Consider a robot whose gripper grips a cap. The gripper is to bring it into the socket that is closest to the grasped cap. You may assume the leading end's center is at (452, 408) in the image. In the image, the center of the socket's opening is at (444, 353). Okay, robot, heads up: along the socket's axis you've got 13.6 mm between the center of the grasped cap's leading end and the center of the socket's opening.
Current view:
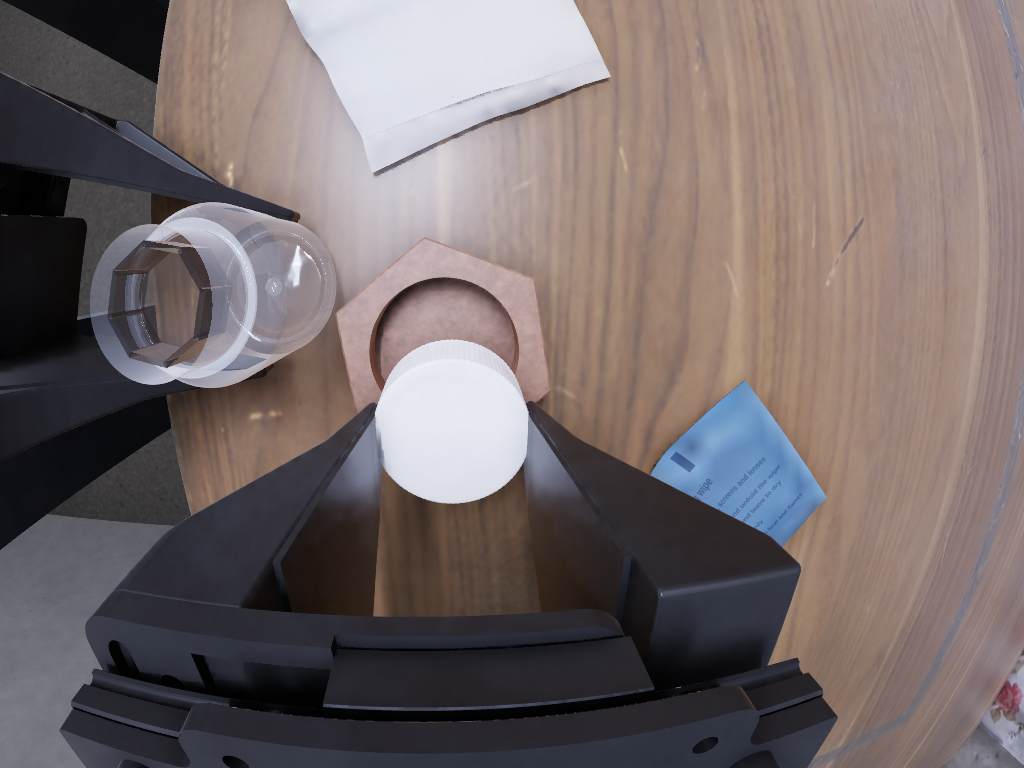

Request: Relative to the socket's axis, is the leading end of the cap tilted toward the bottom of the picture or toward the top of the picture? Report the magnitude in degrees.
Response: 6° up
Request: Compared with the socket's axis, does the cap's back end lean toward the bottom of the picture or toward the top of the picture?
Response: Down
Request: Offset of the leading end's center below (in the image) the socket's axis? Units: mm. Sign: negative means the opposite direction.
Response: +12
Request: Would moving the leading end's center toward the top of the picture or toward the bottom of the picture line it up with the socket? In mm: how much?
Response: 12 mm up
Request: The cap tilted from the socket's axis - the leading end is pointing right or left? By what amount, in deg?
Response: 0°
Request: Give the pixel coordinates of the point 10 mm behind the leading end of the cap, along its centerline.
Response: (451, 423)
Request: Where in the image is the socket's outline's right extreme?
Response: (519, 351)
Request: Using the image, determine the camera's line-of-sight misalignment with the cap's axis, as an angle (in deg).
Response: 22
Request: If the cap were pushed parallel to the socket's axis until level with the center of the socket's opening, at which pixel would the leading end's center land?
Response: (452, 395)
